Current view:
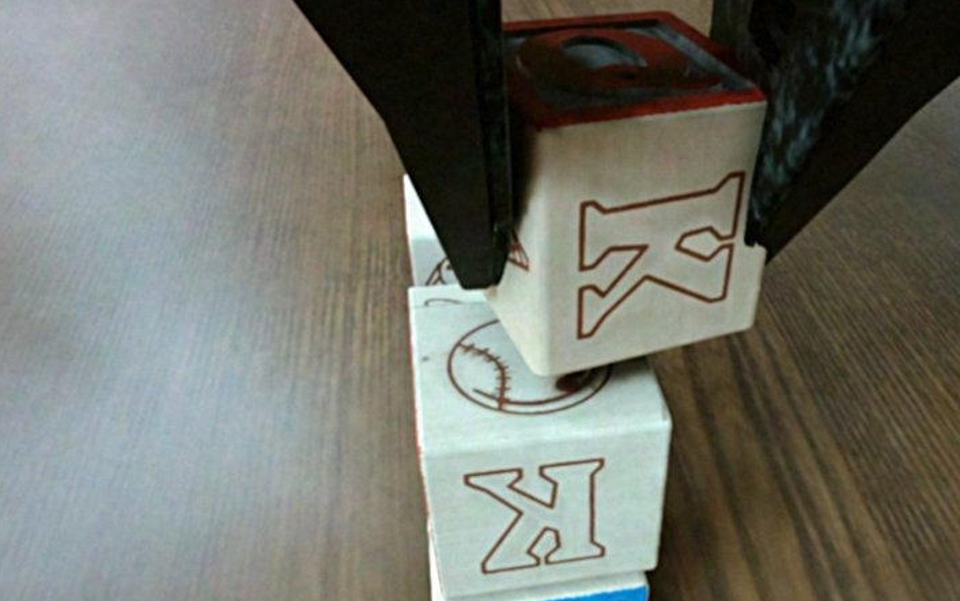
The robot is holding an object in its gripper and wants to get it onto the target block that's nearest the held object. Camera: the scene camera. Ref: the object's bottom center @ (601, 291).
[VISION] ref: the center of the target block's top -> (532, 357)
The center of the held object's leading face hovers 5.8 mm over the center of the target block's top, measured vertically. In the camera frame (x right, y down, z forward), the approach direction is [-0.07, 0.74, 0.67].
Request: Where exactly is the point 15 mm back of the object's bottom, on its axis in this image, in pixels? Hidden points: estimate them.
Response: (606, 184)
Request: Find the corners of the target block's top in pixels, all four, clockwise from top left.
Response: (406, 302), (623, 285), (675, 419), (415, 448)
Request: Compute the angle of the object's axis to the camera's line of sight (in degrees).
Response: 57
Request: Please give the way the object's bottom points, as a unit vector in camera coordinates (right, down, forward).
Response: [-0.08, 0.75, 0.66]
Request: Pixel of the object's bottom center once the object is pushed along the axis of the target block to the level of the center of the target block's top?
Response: (600, 327)
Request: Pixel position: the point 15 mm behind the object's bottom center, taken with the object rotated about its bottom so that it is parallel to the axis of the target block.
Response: (605, 185)
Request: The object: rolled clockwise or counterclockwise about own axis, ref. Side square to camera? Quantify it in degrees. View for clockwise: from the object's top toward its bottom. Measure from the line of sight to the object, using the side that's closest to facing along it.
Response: 26° counterclockwise
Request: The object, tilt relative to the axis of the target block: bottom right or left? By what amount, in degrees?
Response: 1° left
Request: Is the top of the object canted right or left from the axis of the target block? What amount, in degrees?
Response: 1° right
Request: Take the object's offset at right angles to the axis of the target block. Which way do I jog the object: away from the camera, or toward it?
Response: toward
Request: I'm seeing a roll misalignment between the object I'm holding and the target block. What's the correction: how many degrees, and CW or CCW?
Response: 13° CW
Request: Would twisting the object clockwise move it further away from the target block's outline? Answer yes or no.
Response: No
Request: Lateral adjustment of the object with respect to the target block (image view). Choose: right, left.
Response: Left
